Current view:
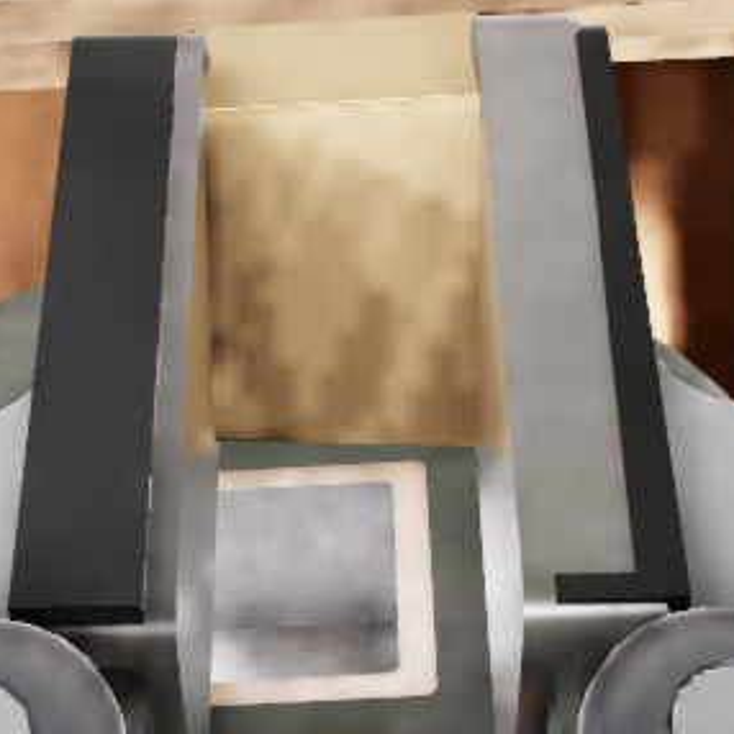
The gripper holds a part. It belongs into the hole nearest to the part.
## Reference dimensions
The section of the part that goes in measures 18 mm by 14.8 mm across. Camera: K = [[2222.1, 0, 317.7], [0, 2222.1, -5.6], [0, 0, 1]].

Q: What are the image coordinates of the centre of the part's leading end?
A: (347, 384)
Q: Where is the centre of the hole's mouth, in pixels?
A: (237, 580)
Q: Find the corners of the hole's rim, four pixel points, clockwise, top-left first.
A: (92, 497), (393, 480), (399, 673), (65, 690)
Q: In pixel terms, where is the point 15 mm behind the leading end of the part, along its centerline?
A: (352, 138)
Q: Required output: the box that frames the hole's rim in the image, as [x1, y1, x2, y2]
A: [65, 480, 399, 690]
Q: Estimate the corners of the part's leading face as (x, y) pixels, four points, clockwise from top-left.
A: (201, 325), (495, 331), (512, 451), (182, 444)
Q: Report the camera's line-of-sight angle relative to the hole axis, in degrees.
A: 46
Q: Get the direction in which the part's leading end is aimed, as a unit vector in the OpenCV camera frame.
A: [-0.01, 0.96, 0.29]
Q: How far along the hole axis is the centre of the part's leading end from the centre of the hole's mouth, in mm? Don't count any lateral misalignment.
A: 14.2 mm
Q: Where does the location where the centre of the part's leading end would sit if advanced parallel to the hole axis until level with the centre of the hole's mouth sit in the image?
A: (364, 568)
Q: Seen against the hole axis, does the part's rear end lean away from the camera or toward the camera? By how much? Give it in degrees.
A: 12° away
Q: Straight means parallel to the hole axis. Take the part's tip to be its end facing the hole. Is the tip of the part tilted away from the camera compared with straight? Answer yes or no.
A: no
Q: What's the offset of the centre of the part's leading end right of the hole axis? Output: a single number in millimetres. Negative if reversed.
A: 7.7
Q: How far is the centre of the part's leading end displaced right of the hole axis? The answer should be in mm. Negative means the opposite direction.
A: 7.7
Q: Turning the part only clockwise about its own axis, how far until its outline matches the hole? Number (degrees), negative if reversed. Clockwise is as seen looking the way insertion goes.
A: 0
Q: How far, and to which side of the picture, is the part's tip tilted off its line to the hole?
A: 6° to the left
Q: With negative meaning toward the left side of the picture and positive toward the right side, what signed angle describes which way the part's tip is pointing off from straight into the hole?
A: -6°
